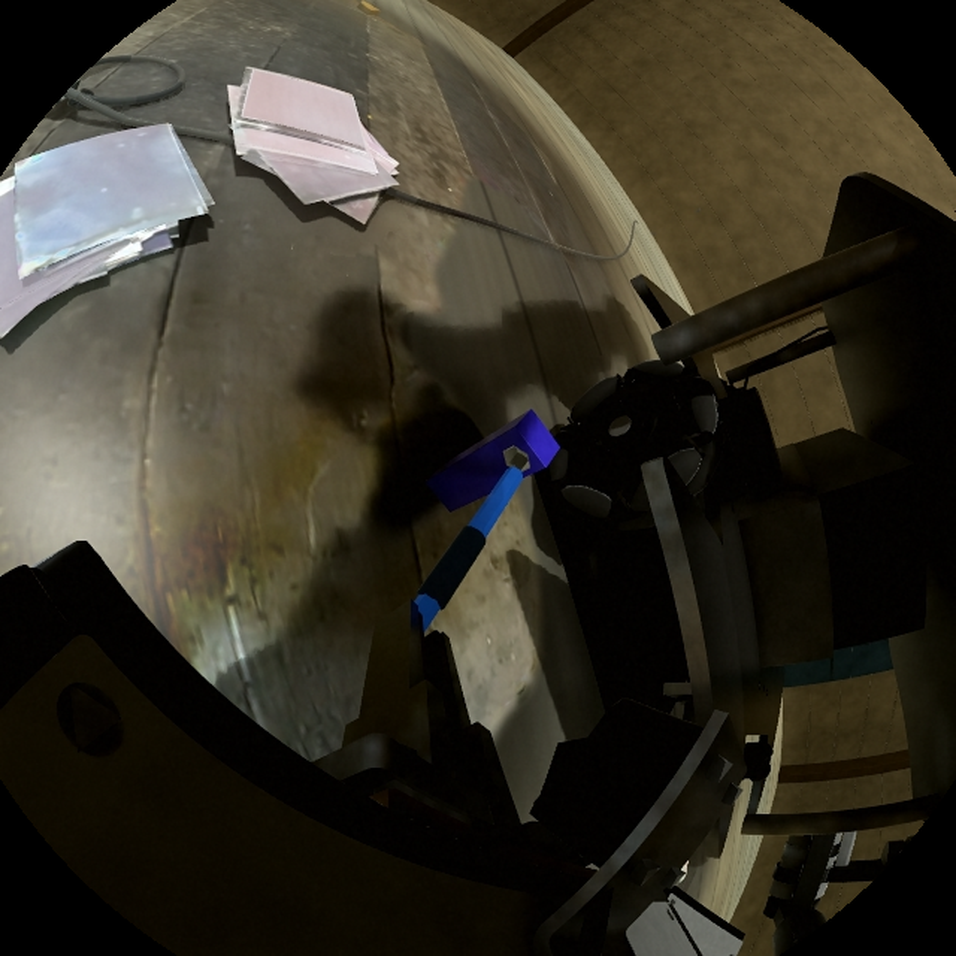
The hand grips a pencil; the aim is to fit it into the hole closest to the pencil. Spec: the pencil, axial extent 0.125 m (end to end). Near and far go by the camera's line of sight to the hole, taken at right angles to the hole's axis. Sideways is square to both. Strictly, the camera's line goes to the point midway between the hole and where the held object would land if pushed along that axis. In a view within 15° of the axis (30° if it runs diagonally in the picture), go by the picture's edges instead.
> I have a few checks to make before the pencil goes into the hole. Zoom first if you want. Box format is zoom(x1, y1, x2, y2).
zoom(440, 390, 590, 540)
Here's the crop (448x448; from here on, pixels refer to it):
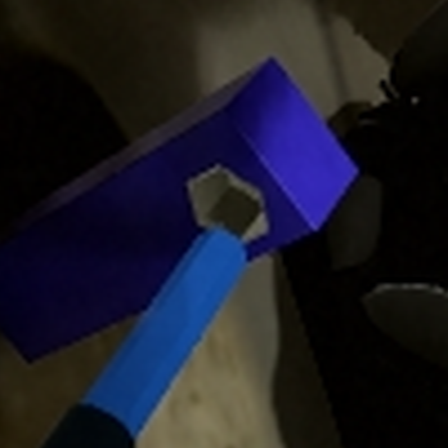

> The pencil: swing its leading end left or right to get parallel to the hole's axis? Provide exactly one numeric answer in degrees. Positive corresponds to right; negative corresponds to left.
3.6

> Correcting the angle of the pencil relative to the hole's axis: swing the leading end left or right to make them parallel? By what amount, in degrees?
Right, 3.6 degrees

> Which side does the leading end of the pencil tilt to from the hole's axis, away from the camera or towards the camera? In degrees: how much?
Towards, 0.3 degrees

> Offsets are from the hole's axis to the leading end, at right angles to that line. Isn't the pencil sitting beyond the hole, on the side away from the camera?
Yes

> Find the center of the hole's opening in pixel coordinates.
(228, 207)

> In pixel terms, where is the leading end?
(222, 249)

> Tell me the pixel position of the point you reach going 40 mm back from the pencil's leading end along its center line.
(114, 411)

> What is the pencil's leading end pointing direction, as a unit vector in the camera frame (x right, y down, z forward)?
[0.45, -0.59, 0.67]

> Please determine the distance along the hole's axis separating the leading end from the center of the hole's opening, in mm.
5.6 mm

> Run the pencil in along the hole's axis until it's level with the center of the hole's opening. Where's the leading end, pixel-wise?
(236, 232)

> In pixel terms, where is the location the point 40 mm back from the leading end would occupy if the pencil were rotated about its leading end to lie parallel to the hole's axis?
(101, 400)

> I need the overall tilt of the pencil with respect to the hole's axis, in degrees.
3.6 degrees
